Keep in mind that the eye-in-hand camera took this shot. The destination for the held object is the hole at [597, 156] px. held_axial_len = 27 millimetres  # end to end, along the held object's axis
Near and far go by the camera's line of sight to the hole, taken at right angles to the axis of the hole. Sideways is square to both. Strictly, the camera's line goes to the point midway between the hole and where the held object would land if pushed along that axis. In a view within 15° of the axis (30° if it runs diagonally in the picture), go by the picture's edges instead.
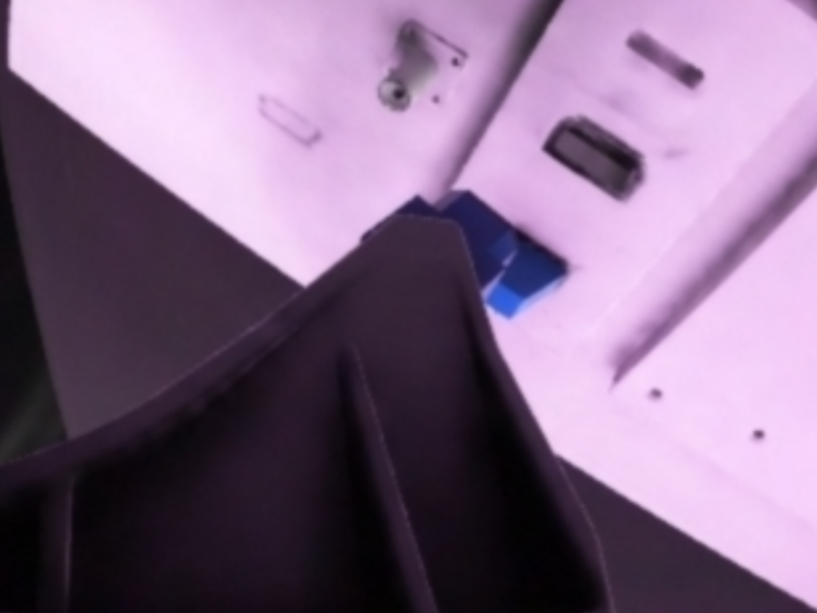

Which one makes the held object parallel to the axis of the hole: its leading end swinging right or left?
left
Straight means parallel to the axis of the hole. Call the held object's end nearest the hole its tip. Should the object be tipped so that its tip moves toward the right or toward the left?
Its tip should move toward the left.
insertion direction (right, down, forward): [0.42, -0.54, 0.73]
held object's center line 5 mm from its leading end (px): (468, 234)
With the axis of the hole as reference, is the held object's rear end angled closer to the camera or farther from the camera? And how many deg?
closer, 1 degree
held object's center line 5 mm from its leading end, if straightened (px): (472, 237)
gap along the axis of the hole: 33.0 mm
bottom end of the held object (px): (482, 222)
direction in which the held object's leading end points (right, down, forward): [0.56, -0.42, 0.71]
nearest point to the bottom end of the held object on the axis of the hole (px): (548, 247)
